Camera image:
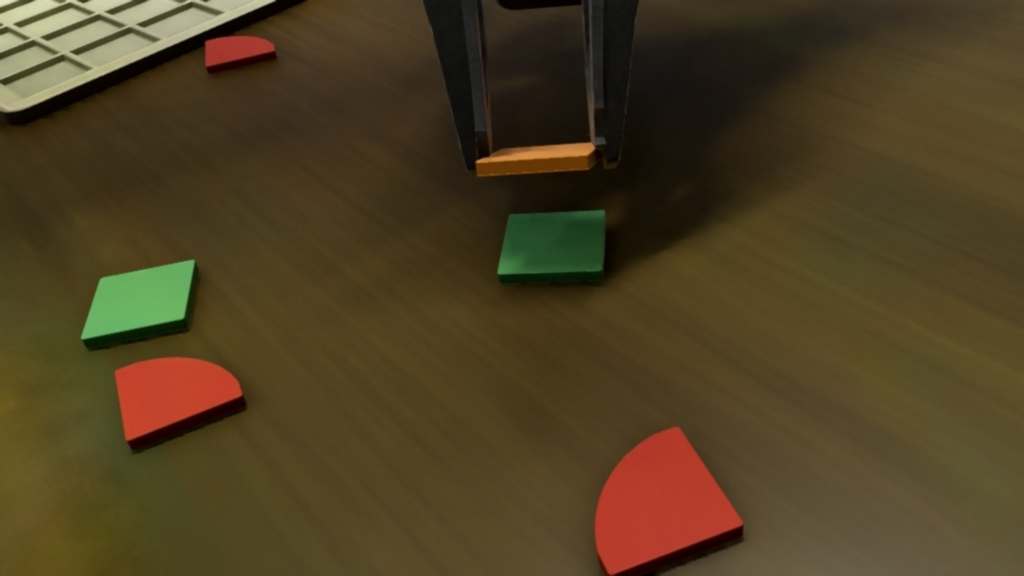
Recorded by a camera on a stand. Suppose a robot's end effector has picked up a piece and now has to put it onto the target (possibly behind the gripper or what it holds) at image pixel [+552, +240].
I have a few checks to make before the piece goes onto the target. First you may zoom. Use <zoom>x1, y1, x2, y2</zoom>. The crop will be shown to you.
<zoom>400, 70, 640, 310</zoom>
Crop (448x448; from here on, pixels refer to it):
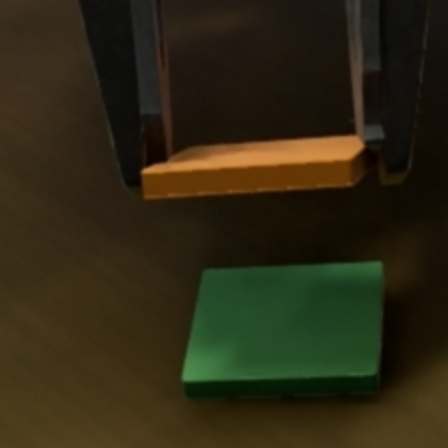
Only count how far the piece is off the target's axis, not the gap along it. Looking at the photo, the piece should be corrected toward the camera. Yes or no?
No
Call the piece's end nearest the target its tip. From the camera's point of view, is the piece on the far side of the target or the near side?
The near side
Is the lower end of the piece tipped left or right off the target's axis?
Left
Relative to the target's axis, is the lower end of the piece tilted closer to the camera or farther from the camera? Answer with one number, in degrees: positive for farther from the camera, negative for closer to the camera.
-24.3
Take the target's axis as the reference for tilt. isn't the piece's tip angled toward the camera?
yes
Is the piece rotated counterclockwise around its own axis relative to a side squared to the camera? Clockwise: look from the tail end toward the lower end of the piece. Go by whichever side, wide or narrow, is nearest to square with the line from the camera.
No
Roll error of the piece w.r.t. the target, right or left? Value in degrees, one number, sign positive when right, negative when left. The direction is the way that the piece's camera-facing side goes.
-3.8
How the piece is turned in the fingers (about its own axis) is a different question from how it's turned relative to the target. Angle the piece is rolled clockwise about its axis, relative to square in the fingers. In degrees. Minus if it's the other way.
11.7
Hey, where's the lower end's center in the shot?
x=267, y=179
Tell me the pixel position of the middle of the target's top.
x=285, y=318
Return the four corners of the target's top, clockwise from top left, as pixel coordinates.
x=202, y=268, x=384, y=260, x=377, y=373, x=179, y=380
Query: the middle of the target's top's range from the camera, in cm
22.5 cm
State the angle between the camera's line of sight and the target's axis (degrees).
54.5
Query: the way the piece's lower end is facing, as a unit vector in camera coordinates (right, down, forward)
[0.09, 0.97, 0.24]
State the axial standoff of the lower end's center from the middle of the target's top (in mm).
23
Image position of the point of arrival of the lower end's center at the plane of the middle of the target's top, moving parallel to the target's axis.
x=286, y=332
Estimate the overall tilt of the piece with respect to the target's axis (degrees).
24.4
